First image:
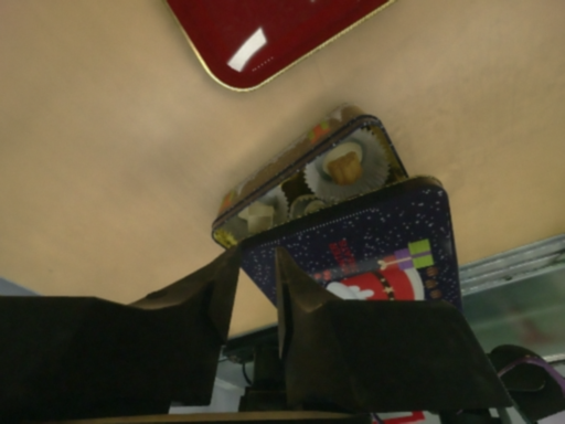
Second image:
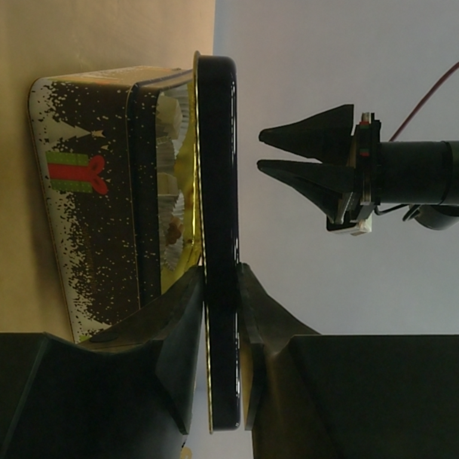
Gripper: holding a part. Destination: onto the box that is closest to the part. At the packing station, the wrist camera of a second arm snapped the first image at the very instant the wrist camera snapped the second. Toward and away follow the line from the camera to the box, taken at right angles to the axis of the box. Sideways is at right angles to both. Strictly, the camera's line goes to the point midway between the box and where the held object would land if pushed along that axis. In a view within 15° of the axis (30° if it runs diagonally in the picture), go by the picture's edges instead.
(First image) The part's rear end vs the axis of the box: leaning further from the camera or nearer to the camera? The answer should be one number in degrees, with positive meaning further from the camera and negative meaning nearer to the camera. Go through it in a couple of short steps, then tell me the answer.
Leading end at (350, 277)
10 mm back along its center line: (352, 286)
If it were straight, that would be at (353, 286)
The difference has a component of 0.5 px nearer to the camera
At about 0.6 px/mm, that's 0.5 / 0.6 = 0.8 mm
Its rear end leans asin(0.8 / 10) = 5° that way, so its leading end points further from the camera
So: -5
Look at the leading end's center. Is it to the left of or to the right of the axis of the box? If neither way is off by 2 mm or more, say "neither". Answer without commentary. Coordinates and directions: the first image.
Right
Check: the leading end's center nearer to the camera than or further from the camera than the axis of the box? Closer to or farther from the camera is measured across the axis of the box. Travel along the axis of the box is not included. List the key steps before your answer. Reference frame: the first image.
The first image: leading end at (350, 277), box at (331, 243)
The second image: leading end at (208, 224), box at (190, 203)
Let g be the gap along the axis, d the offset away from the first image's camera, and s the offset to the right in the first image
s ≈ 8.5 mm
In the first image it looks 36.8 mm out along the axis: 0.73 g + 0.68 d - 0.02 s = 36.8
In the second image it looks 12.8 mm out along the axis: 0.99 g - 0.17 d + 0.02 s = 12.8
Solving: g = 18.7 mm, d = 34.3 mm
So: Further
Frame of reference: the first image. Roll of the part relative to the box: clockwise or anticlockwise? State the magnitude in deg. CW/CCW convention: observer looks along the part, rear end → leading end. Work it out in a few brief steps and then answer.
Across its leading end, its midline runs from (272, 296) to (454, 252)
Matched to the box, that would run from (280, 303) to (450, 240)
So it's rolled about 11° clockwise
So: Clockwise, 11°
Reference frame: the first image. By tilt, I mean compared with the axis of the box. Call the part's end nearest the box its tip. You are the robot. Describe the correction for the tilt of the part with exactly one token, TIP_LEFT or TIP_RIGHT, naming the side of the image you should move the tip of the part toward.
TIP_LEFT
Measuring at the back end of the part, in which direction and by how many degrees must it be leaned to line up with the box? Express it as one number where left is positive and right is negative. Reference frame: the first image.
-6°
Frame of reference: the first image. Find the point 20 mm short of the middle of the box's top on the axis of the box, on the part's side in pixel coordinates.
(335, 259)
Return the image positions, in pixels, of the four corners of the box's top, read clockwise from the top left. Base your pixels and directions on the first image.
(203, 235), (379, 110), (445, 250), (307, 308)
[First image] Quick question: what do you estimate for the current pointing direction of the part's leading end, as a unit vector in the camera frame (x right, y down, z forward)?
[0.09, -0.57, 0.82]
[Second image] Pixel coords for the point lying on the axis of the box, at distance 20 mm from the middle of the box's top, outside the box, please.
(217, 206)
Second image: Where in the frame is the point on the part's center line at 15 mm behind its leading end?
(232, 223)
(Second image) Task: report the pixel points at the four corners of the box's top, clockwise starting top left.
(152, 90), (210, 70), (204, 246), (163, 381)
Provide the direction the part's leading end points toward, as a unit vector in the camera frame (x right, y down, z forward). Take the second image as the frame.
[-1.00, 0.02, -0.01]
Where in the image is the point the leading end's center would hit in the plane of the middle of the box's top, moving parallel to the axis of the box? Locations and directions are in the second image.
(179, 221)
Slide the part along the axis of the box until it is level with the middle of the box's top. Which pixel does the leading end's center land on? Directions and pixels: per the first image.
(346, 262)
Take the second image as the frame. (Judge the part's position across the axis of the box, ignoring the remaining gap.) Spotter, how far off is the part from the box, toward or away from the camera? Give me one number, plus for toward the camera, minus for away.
+32.9 mm
